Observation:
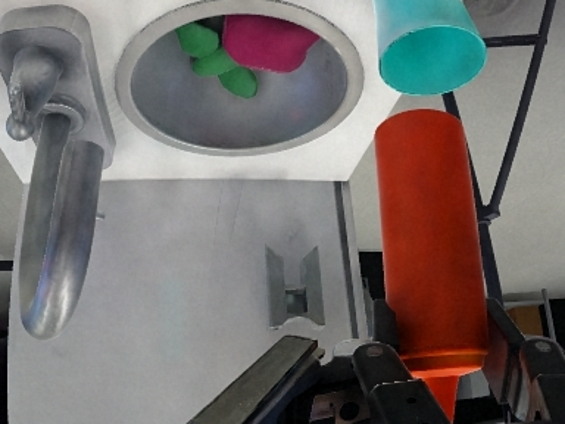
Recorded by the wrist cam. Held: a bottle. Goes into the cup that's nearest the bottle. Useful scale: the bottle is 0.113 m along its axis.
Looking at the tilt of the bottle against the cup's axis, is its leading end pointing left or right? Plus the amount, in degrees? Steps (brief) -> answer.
Leading end at [418, 132]
50 mm back along its center line: [431, 253]
If it were straight, that would be at [442, 252]
The difference has a component of 10.7 px left
At about 2.8 px/mm, that's 10.7 / 2.8 = 3.8 mm
Its tail end leans asin(3.8 / 50) = 4° that way, so its leading end points right
So: right, 4 degrees
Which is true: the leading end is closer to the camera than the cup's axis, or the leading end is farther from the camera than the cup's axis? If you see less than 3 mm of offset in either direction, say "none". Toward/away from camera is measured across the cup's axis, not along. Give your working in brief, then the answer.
Leading end at [418, 132], cup at [433, 63]
Gap along the axis ≈ 35.9 mm
Pushed straight in, it lands at [403, 64]
Its miss has a component of 5.4 px closer to the camera
Scale that way ≈ 1.44 px/mm
Offset = 5.4 / 1.44 = 3.8 mm
So: closer
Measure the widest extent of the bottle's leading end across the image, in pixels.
90 px
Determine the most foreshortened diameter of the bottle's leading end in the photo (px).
47 px
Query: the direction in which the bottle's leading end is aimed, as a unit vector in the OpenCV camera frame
[-0.03, -0.96, 0.27]
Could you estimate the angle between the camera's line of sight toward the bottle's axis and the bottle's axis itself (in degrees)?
58 degrees
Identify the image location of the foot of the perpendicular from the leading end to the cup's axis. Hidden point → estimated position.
[451, 130]
